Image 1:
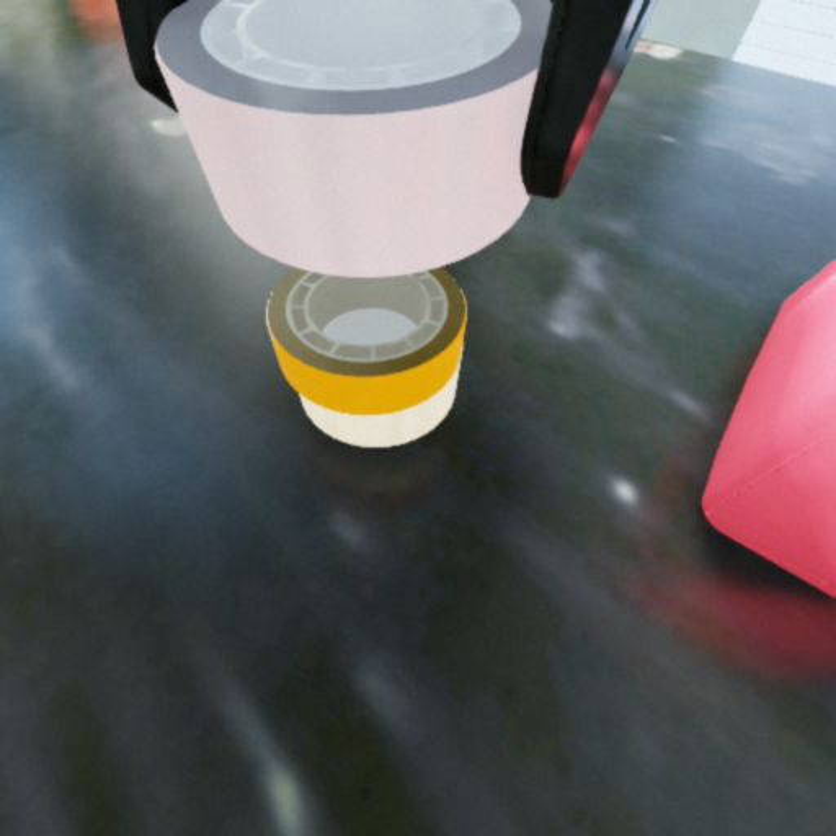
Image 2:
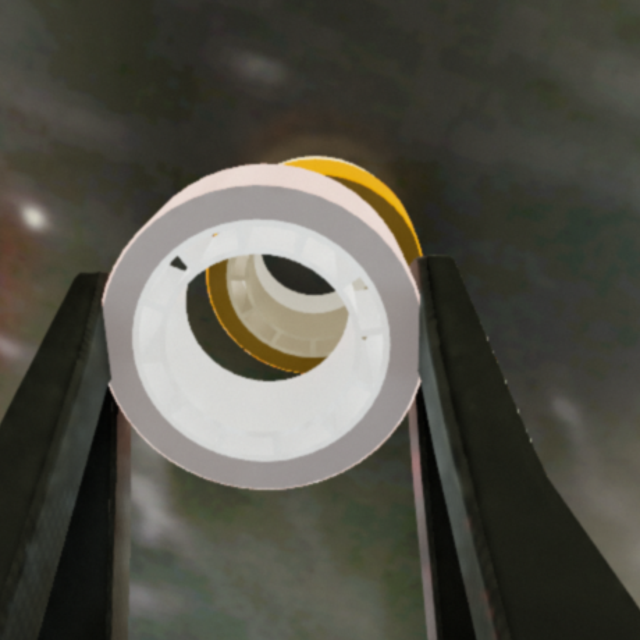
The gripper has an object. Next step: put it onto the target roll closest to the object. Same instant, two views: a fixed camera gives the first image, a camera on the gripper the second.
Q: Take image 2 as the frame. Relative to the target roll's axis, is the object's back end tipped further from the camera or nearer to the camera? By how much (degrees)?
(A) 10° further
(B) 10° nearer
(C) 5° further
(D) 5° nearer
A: D
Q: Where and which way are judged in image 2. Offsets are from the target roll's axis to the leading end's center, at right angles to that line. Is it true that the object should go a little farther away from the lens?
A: Yes
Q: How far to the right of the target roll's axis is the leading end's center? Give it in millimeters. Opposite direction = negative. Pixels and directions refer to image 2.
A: -7.7
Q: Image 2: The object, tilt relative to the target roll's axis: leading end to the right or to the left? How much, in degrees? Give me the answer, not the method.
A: 0°
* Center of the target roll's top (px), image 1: [367, 302]
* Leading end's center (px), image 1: [376, 173]
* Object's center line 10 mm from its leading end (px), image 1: [369, 92]
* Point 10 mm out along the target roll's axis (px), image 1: [364, 262]
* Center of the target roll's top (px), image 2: [313, 279]
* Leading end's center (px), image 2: [266, 305]
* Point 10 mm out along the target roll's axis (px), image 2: [313, 298]
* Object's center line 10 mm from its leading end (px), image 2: [262, 327]
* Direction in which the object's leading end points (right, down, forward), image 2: [0.09, -0.29, 0.95]
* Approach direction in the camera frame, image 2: [0.09, -0.37, 0.93]
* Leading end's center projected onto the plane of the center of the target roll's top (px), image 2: [276, 241]
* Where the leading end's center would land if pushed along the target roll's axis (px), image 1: [383, 335]
